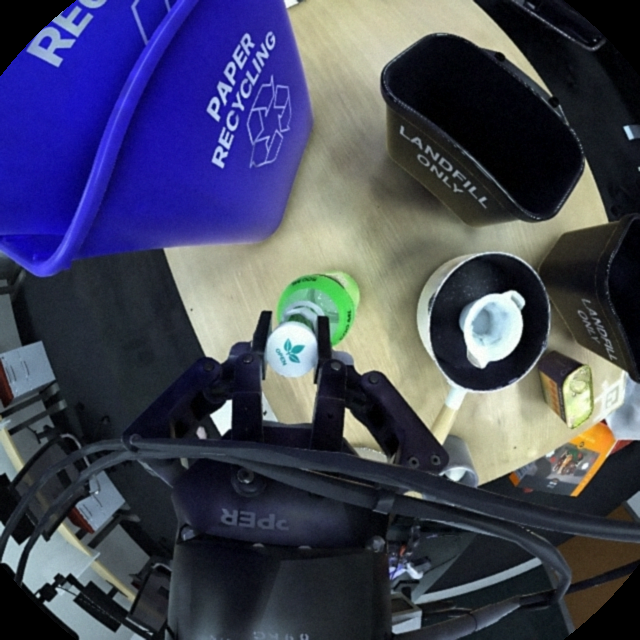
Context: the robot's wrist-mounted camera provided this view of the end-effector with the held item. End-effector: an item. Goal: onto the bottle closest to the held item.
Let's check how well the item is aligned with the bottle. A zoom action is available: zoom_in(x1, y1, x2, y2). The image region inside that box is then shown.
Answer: zoom_in(240, 290, 350, 400)
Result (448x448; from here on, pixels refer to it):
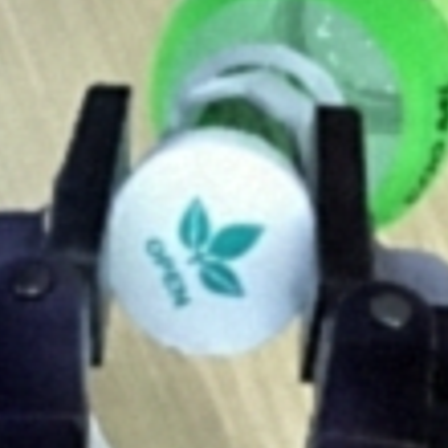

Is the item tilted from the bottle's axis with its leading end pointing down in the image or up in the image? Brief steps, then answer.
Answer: Leading end at (214, 225)
20 mm back along its center line: (212, 250)
If it were straight, that would be at (175, 266)
The difference has a component of 16.7 px up in the image
At about 7.12 px/mm, that's 16.7 / 7.12 = 2.3 mm
Its rear end leans asin(2.3 / 20) = 7° that way, so its leading end points down in the image
Answer: Down

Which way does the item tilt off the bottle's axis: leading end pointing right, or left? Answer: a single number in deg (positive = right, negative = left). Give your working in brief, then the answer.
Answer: Leading end at (214, 225)
20 mm back along its center line: (212, 250)
If it were straight, that would be at (175, 266)
The difference has a component of 36.1 px right
At about 7.19 px/mm, that's 36.1 / 7.19 = 5.0 mm
Its rear end leans asin(5.0 / 20) = 14° that way, so its leading end points left
Answer: -14

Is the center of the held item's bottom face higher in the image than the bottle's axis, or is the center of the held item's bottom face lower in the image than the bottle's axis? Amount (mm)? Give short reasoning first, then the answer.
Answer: Leading end at (214, 225), bottle at (229, 161)
Gap along the axis ≈ 8.3 mm
Pushed straight on, it lands at (228, 211)
Its miss has a component of 50.1 px down in the image
Scale that way ≈ 6.19 px/mm
Offset = 50.1 / 6.19 = 8.1 mm
Answer: Lower, 8.1 mm
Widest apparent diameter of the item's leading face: 196 px
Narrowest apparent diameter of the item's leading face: 191 px
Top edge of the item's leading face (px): (212, 127)
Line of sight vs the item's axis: 10°
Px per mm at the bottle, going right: 6.2
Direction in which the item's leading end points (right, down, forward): [-0.08, -0.08, 0.99]
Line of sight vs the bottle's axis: 20°
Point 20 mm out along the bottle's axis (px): (193, 193)
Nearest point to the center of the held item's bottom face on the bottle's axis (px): (215, 173)
